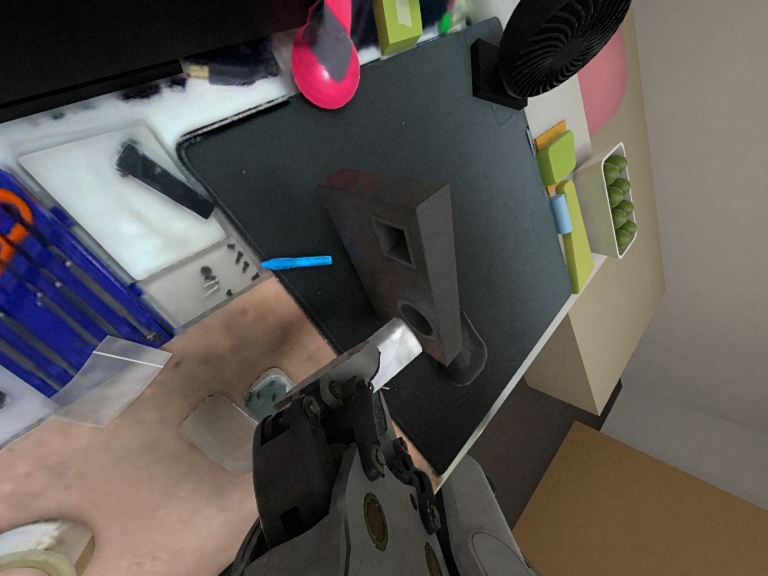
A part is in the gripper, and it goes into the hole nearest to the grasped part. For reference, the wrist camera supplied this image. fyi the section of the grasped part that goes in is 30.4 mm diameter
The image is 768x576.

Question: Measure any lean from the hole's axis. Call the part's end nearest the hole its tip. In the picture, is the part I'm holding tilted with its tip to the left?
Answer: No

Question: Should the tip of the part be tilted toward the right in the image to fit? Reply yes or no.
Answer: no

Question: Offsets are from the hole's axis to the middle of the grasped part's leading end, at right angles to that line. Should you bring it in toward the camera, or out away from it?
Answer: Out away from it

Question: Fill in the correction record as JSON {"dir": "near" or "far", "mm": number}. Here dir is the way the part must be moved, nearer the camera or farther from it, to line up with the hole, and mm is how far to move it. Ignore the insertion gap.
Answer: {"dir": "far", "mm": 4.1}

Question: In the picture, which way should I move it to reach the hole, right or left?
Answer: left

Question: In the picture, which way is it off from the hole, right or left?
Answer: right

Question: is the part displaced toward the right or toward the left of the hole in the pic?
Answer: toward the right

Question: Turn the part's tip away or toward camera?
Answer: away

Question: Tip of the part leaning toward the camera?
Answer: Yes

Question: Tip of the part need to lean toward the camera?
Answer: No
